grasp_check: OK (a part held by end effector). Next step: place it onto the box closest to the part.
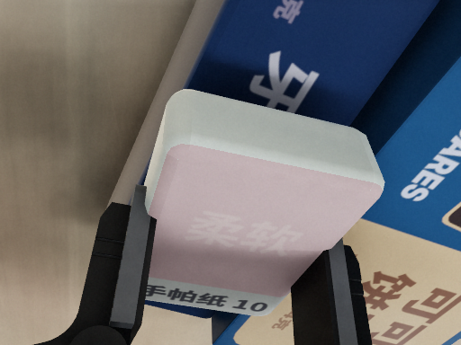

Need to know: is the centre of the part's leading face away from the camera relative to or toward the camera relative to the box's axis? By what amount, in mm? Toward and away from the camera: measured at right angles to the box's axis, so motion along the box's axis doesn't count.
0 mm
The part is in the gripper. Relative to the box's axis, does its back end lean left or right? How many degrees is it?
Left, 1 degree
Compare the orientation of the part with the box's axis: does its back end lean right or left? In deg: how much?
Left, 1 degree
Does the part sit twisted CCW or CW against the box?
It sits twisted 5° CCW.
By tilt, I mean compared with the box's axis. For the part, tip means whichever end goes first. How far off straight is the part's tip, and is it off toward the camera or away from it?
8°, toward the camera
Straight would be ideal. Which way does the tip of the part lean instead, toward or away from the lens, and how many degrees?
Toward the lens, 8°
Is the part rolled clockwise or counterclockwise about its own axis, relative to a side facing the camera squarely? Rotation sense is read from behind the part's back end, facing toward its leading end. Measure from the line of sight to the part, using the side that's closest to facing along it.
Clockwise
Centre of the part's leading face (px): (229, 192)
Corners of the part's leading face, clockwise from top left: (178, 75), (366, 128), (261, 265), (126, 241)
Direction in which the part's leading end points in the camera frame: [-0.01, -0.73, 0.68]
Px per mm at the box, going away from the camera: 2.3
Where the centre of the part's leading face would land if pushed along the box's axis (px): (229, 174)
